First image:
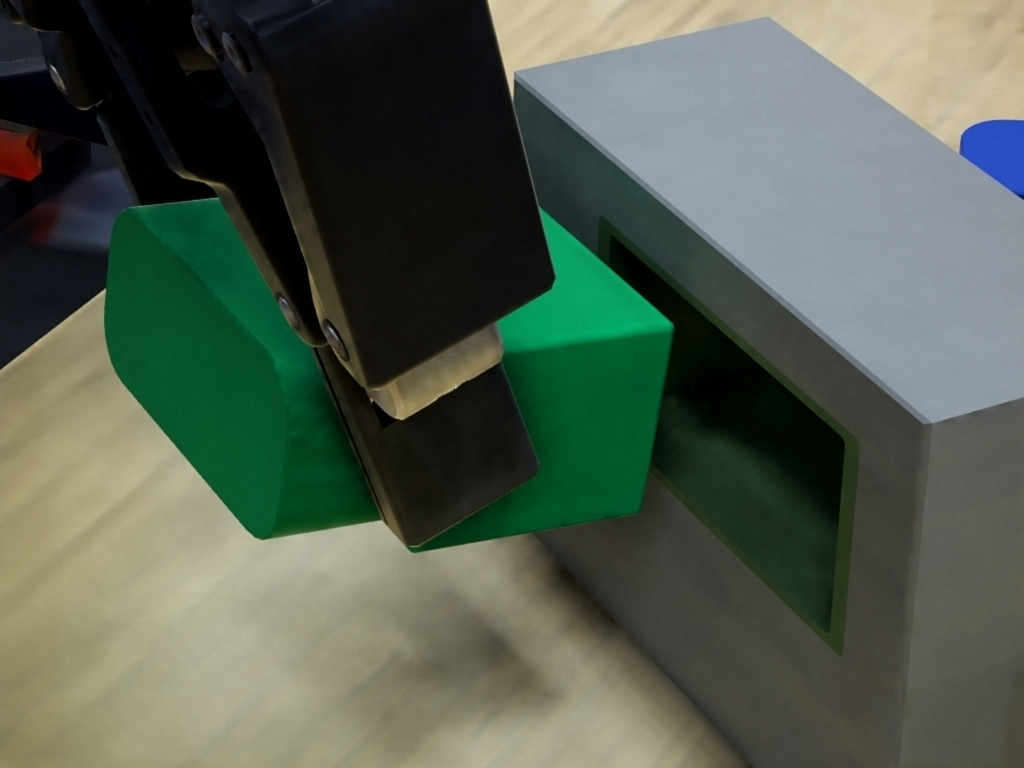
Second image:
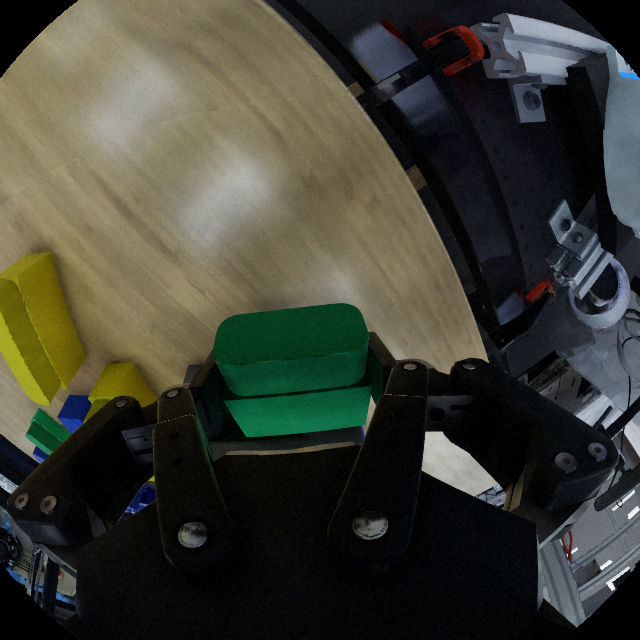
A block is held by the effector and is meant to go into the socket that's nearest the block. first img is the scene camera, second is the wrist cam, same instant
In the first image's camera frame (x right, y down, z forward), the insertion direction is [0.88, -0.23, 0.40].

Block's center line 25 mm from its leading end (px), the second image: (297, 381)
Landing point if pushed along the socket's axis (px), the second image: (304, 416)
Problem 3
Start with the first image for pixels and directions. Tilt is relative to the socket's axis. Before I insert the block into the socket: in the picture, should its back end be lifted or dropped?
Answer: Dropped
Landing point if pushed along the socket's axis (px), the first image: (601, 306)
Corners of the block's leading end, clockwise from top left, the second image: (247, 388), (355, 377), (366, 424), (245, 437)
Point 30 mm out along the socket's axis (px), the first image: (530, 478)
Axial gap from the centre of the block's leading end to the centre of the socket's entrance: 9.1 mm
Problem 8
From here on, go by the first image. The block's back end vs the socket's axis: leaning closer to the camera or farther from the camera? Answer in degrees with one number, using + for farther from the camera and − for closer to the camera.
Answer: -6
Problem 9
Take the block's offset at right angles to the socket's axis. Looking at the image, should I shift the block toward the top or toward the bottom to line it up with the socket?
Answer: Shift it toward the bottom of the image.
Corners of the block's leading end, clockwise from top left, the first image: (460, 136), (676, 325), (641, 516), (435, 316)
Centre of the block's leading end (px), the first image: (548, 320)
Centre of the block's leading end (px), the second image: (303, 407)
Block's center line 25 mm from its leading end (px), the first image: (400, 340)
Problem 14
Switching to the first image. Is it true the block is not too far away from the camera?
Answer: No
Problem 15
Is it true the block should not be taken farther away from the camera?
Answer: Yes
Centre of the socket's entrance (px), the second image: (246, 417)
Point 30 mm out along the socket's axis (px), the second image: (233, 383)
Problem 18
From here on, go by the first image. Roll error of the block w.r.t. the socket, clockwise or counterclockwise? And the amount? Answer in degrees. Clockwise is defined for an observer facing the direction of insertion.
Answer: 1° clockwise
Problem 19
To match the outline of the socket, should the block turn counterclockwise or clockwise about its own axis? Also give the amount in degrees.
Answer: 1° counterclockwise
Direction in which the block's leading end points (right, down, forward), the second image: [0.05, 0.74, 0.67]
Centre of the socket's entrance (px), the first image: (715, 427)
